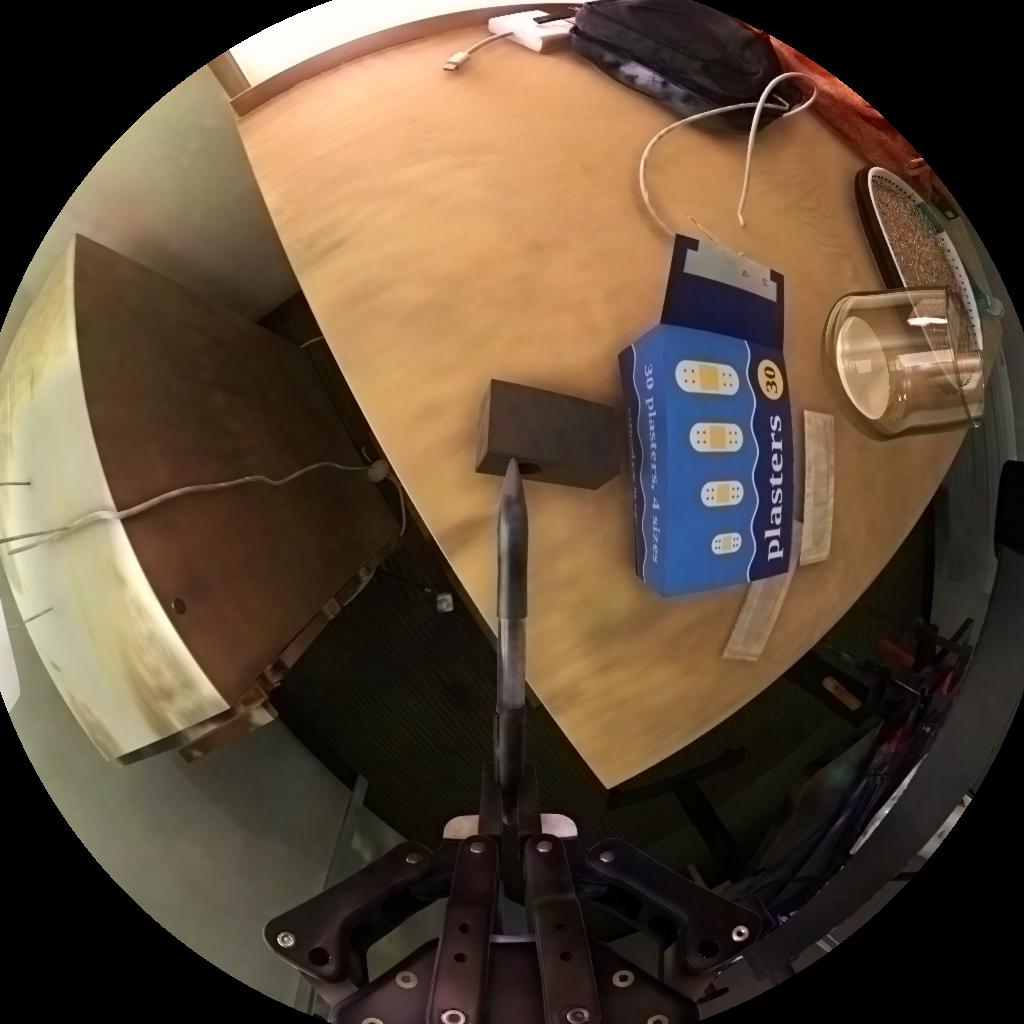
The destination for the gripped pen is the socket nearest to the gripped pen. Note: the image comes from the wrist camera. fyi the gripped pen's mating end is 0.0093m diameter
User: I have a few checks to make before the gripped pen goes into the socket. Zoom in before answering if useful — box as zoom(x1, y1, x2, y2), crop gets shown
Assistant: zoom(410, 410, 580, 580)
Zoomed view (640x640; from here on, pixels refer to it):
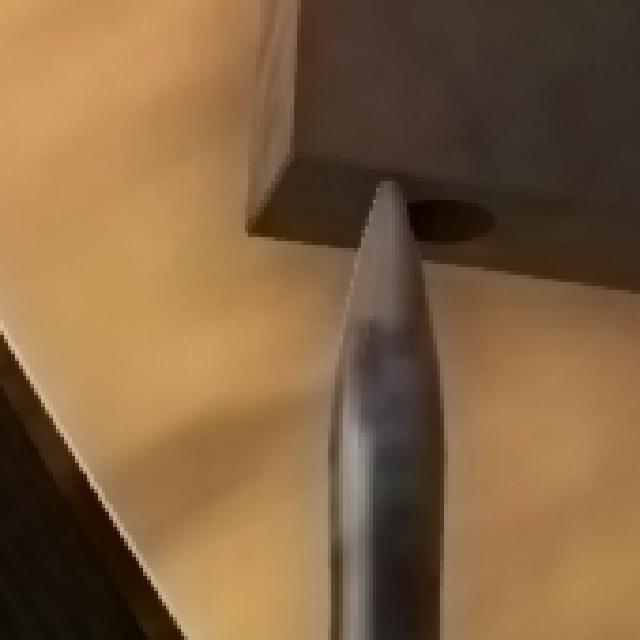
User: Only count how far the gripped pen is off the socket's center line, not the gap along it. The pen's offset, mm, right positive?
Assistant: -5 mm
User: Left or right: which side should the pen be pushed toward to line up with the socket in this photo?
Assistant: right
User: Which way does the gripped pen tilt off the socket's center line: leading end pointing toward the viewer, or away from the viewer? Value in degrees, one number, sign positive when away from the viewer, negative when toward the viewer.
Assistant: -15.5
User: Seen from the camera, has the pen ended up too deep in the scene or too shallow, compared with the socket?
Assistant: Too shallow
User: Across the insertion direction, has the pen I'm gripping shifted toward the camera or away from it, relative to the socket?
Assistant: It has shifted toward the camera.
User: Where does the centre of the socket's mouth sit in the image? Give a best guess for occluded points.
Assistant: (441, 222)
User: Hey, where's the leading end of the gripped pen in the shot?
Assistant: (389, 181)
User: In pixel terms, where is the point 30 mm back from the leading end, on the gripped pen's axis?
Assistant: (386, 536)
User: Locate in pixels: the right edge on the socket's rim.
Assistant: (496, 223)
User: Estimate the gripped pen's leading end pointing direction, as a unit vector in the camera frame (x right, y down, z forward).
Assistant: [0.01, -1.00, 0.04]
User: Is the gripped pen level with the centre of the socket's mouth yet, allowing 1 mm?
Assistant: Yes
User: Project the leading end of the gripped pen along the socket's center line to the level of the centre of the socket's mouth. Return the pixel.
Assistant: (389, 175)
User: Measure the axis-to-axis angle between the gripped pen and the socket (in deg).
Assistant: 15.5 degrees
